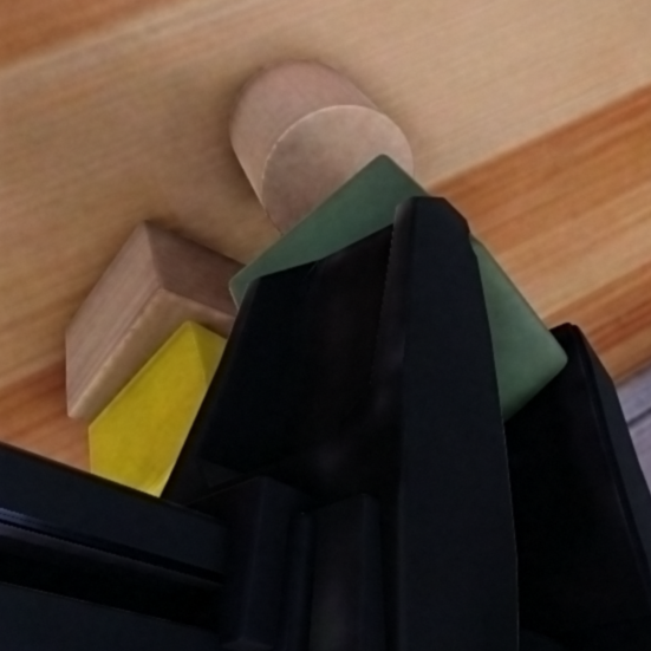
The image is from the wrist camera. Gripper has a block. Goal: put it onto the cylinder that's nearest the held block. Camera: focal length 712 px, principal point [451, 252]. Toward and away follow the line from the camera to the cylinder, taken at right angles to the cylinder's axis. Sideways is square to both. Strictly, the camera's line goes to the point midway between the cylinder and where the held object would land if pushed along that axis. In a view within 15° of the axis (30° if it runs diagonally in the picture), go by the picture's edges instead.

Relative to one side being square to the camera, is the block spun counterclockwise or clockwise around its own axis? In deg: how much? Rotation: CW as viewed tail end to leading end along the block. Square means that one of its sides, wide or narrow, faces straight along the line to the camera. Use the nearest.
Counterclockwise, 8°
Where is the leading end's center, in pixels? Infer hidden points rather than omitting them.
[360, 272]
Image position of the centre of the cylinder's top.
[342, 182]
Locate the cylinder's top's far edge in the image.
[379, 235]
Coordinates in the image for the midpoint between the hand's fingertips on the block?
[431, 309]
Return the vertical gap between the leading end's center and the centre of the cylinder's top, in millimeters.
27.4 mm
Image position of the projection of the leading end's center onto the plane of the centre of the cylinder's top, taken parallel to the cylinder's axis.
[307, 194]
